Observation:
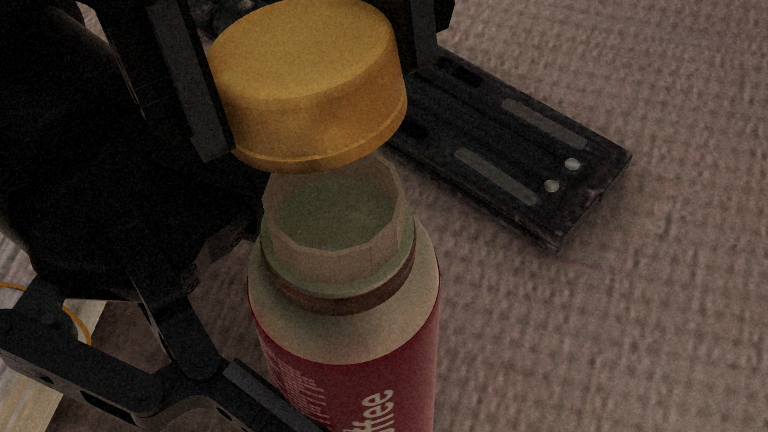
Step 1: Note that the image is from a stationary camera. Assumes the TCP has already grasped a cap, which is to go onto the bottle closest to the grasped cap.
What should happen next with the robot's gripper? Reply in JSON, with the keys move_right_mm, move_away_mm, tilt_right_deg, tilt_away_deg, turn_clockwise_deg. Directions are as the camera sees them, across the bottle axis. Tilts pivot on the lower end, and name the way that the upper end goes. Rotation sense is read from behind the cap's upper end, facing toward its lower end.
{"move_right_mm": 1.8, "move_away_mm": -2.8, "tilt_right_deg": 6, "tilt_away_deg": -14, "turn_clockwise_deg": 0}
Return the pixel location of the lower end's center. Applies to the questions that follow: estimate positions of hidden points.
(315, 113)
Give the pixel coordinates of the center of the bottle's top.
(333, 196)
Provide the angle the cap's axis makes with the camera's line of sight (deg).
55
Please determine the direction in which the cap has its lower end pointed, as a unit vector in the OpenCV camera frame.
[0.15, 0.72, 0.68]
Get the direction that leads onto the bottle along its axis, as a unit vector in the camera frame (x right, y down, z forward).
[0.02, 0.55, 0.83]
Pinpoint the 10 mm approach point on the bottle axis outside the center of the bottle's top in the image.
(330, 171)
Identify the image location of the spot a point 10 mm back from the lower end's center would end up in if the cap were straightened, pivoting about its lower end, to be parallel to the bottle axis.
(311, 82)
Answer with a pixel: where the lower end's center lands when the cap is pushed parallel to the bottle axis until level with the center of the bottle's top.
(324, 187)
